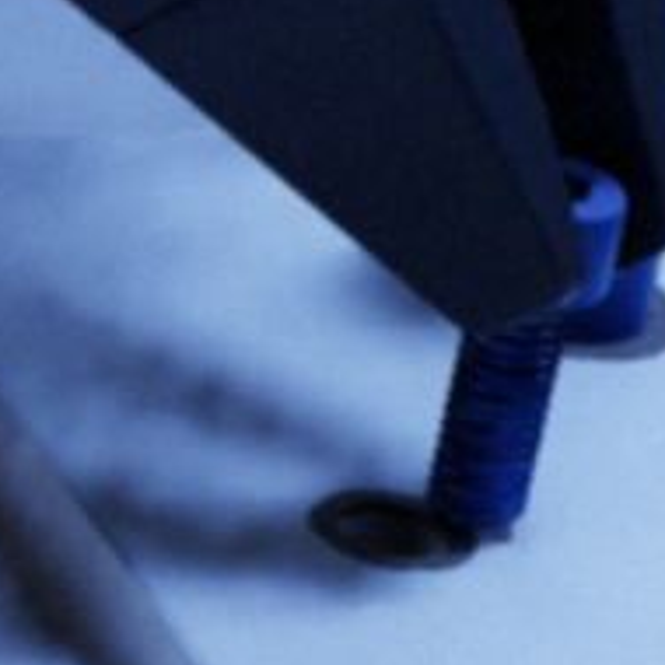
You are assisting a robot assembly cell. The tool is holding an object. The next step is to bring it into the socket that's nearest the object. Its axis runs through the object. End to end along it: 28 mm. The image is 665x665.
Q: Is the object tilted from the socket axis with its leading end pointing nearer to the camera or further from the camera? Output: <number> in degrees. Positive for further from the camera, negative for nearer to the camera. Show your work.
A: Leading end at (474, 504)
10 mm back along its center line: (500, 392)
If it were straight, that would be at (498, 392)
The difference has a component of 0.3 px further from the camera
At about 5.55 px/mm, that's 0.3 / 5.55 = 0.1 mm
Its upper end leans asin(0.1 / 10) = 1° that way, so its leading end points nearer to the camera
So: -1
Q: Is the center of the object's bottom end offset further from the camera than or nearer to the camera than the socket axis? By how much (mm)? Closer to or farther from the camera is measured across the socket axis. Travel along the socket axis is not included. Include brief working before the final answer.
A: Leading end at (474, 504), socket at (393, 529)
Gap along the axis ≈ 1.1 mm
Pushed straight in, it lands at (471, 517)
Its miss has a component of 28.0 px further from the camera
Scale that way ≈ 5.79 px/mm
Offset = 28.0 / 5.79 = 4.8 mm
So: 4.8 mm further
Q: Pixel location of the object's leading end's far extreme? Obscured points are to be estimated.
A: (479, 482)
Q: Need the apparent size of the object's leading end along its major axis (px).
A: 103
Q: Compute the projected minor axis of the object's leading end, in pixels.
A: 45
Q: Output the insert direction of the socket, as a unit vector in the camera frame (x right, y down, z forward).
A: [-0.22, 0.89, 0.39]
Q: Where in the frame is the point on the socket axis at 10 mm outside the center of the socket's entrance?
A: (417, 416)
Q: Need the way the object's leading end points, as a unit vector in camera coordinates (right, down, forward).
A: [-0.23, 0.89, 0.39]
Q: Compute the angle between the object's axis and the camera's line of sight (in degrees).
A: 64
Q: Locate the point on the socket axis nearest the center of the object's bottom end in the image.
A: (396, 516)
